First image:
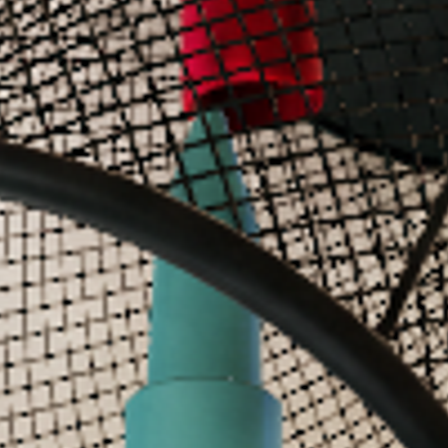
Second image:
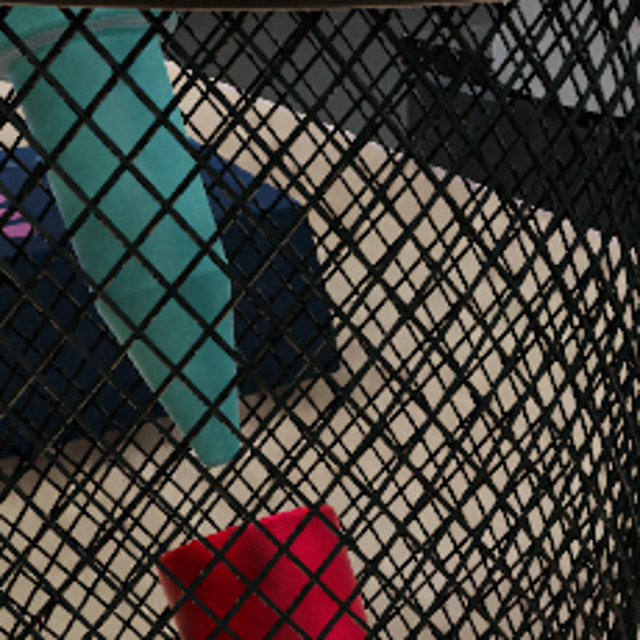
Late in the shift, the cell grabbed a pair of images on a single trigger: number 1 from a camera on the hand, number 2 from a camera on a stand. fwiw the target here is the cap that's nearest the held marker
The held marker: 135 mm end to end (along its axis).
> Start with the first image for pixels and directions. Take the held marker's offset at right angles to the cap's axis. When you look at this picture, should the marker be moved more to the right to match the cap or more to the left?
right

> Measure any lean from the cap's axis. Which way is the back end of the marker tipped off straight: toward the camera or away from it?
The back end is tipped toward the camera.

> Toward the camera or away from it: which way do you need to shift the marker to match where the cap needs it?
Away

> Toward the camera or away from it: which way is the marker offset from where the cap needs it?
Toward

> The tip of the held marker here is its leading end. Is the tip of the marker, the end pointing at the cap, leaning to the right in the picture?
Yes

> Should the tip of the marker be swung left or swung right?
It should be swung left.

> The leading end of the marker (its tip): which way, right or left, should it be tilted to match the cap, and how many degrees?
Left, 3°
